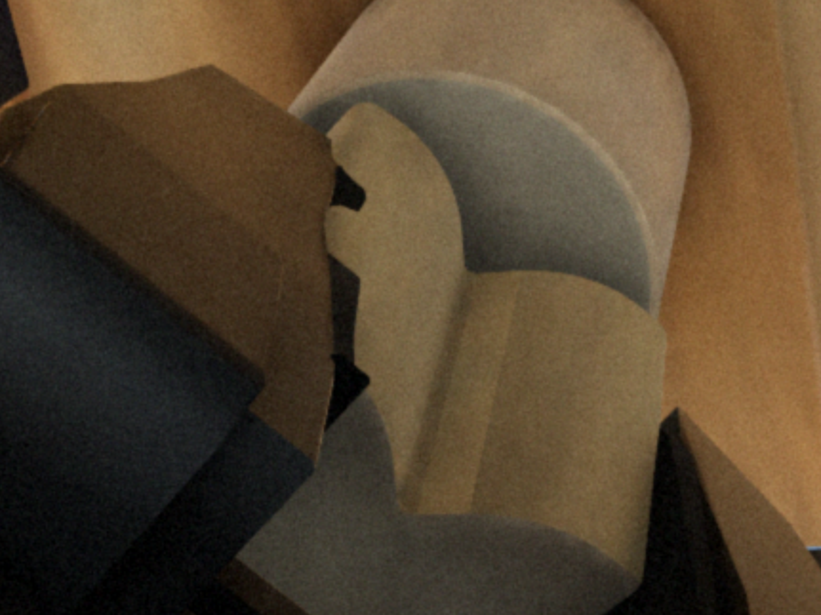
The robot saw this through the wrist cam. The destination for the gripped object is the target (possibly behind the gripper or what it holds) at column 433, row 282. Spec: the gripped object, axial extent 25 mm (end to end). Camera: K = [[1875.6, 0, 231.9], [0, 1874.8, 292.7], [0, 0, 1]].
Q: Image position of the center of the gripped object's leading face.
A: [399, 341]

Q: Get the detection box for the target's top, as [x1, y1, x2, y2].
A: [224, 69, 660, 472]

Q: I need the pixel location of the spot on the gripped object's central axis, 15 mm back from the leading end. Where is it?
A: [356, 476]

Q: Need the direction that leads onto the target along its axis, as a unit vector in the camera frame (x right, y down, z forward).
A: [0.28, -0.42, 0.87]

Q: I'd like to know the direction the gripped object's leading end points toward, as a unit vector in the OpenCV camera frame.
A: [0.23, -0.49, 0.84]

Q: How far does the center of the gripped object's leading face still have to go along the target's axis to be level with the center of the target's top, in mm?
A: 5.8 mm

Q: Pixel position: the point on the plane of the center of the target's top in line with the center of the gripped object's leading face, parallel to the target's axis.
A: [417, 302]

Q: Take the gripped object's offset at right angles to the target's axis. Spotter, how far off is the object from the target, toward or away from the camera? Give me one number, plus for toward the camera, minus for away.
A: -1.9 mm

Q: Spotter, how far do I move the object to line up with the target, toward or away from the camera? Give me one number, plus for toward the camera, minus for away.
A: +1.9 mm

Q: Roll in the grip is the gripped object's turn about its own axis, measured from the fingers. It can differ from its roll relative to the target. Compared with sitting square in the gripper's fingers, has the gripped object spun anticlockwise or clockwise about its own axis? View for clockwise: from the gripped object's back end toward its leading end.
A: Anticlockwise

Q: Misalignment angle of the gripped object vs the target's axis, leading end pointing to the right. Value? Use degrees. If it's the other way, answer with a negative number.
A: -4

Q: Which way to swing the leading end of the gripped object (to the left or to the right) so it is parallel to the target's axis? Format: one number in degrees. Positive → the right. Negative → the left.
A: 4

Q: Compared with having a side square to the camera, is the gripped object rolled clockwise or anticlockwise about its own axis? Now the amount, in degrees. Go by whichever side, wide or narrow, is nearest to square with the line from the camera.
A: 23° clockwise

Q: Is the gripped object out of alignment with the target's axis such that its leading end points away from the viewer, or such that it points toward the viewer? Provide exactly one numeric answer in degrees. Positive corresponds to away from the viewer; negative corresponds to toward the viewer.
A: -3

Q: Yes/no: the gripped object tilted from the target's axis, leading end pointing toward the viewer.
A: Yes

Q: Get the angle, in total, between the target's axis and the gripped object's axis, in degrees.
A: 5
